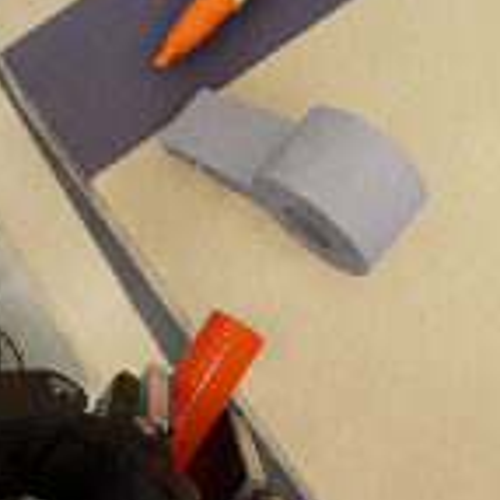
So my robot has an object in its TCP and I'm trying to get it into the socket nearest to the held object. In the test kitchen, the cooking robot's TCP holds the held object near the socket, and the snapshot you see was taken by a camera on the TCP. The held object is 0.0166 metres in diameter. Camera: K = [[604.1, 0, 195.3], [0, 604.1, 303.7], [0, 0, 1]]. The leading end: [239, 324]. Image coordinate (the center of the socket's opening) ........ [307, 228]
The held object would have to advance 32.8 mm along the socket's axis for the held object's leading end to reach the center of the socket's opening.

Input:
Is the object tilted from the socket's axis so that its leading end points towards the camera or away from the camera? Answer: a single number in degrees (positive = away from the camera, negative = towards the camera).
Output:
2
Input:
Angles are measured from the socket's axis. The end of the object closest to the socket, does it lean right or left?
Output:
It leans left.
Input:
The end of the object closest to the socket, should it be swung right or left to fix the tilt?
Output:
It should be swung right.
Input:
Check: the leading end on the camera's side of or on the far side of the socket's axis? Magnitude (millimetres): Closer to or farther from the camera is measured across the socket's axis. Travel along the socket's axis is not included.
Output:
Hard to tell from this view: probably between 15.0 mm to the camera's side and 1.0 mm to the far side. I'd look again from closer, or from another side.
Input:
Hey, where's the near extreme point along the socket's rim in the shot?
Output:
[312, 221]
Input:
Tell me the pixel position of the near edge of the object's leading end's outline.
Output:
[241, 322]
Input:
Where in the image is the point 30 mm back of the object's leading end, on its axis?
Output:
[180, 419]
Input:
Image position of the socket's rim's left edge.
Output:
[281, 207]
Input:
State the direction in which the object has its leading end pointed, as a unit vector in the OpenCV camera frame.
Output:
[0.53, -0.84, 0.09]
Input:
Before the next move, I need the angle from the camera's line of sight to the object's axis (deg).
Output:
84°
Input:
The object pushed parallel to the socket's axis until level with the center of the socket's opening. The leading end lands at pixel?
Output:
[316, 234]
